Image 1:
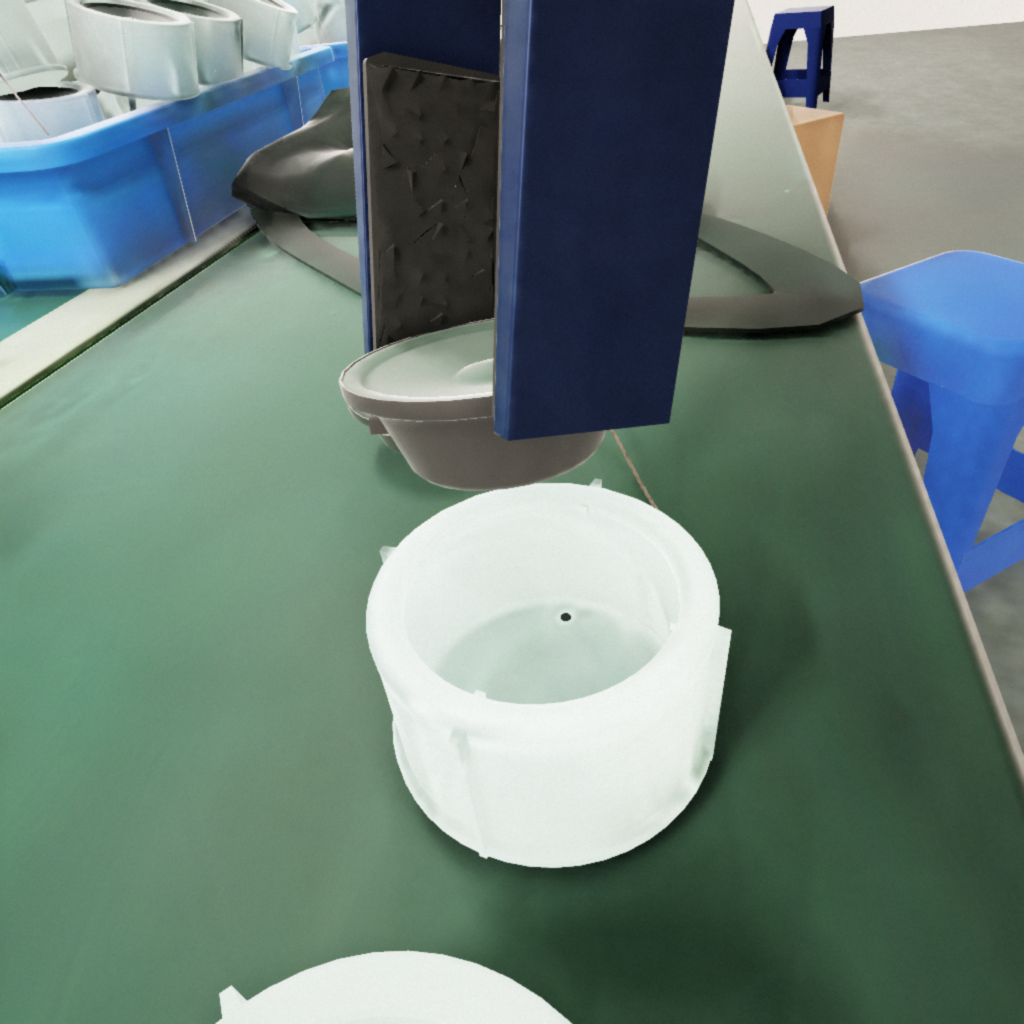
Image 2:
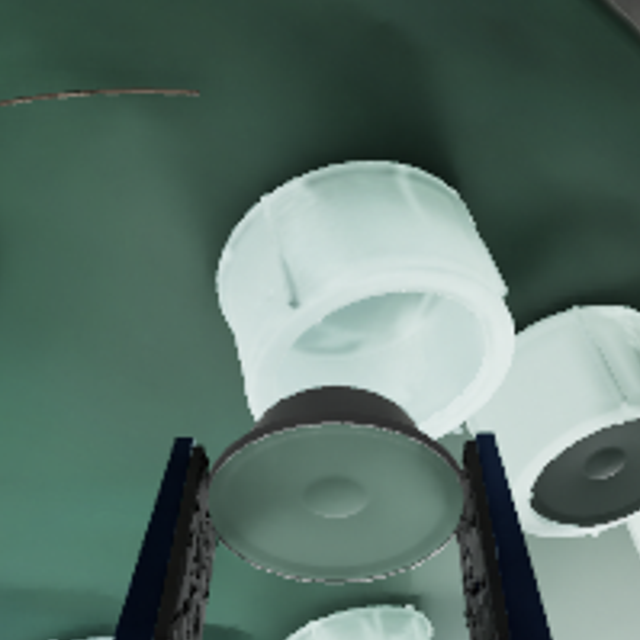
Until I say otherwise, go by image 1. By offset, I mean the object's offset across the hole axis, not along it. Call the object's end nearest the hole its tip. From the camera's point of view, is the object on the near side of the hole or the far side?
The far side.
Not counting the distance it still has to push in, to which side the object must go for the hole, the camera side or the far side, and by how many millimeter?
To the camera side, 15.4 mm.
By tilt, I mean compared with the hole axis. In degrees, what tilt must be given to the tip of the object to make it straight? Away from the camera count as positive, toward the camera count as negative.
+12°
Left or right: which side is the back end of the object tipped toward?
Left
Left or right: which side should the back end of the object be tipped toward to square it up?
Right
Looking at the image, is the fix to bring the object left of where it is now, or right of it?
The fix is to bring it right.
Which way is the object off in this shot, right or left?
It's off to the left.
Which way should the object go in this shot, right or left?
It should go right.
